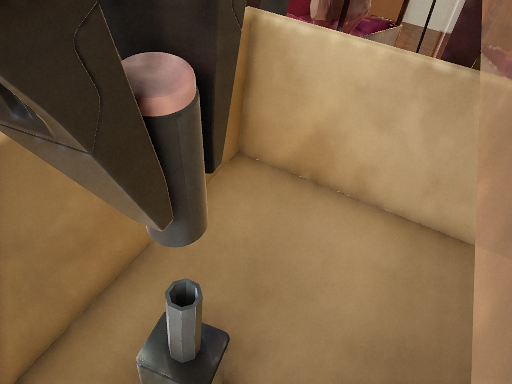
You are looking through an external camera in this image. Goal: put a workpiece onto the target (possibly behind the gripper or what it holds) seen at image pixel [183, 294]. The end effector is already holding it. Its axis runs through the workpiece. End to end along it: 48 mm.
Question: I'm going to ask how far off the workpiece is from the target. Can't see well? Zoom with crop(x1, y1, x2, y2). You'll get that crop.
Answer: crop(30, 30, 340, 340)
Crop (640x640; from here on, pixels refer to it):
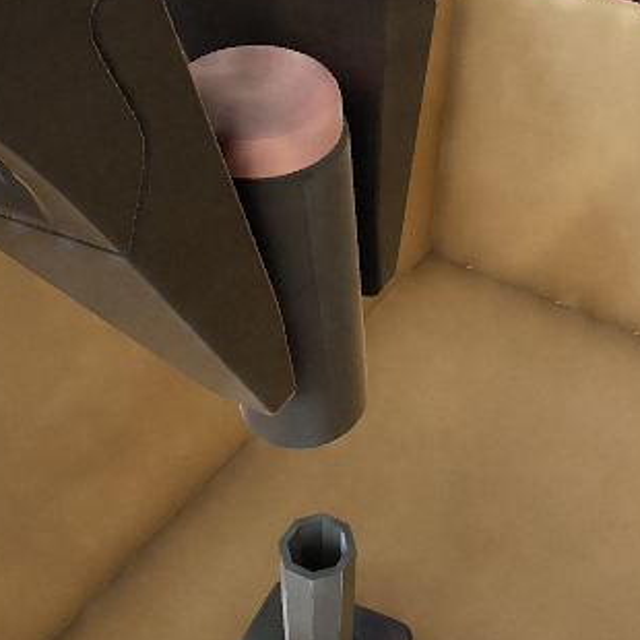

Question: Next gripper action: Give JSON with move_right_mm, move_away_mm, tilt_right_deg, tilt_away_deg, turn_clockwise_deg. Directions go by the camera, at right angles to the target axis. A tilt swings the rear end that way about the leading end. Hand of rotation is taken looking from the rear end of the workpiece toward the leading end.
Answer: {"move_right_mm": 1.4, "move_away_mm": -0.6, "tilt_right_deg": 5, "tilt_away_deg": 8, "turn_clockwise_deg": 0}
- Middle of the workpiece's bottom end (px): (304, 394)
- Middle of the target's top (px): (317, 545)
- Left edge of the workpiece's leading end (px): (239, 399)
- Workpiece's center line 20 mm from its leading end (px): (287, 294)
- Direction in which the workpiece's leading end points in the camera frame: [-0.07, 0.63, 0.77]
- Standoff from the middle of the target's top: 36 mm
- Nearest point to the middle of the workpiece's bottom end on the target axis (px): (315, 396)
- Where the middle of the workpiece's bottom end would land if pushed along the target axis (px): (308, 542)
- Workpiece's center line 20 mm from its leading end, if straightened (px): (301, 277)
